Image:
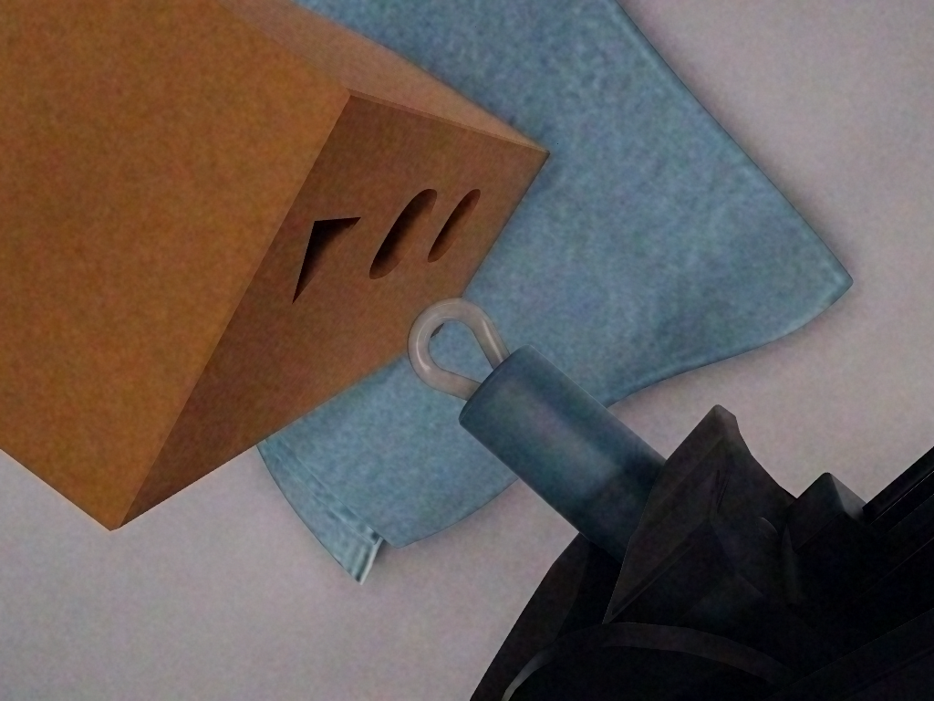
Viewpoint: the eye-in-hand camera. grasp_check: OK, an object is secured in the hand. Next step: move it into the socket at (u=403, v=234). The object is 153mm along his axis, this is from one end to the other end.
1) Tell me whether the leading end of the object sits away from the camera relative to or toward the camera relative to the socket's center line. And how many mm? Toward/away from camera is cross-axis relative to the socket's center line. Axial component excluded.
13.1 mm toward
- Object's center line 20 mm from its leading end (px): (533, 415)
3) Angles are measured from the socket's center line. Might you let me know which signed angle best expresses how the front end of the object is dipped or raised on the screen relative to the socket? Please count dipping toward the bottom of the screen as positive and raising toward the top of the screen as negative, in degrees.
-6°
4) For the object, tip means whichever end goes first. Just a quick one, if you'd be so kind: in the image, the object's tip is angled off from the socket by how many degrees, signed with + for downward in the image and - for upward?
-6°
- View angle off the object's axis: 81°
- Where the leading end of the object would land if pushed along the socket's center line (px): (351, 270)
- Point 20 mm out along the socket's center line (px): (515, 309)
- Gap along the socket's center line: 10.7 mm
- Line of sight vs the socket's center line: 76°
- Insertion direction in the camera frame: [-0.82, -0.56, 0.10]
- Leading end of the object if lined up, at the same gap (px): (463, 274)
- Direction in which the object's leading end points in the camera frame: [-0.75, -0.65, 0.09]
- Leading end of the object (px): (417, 315)
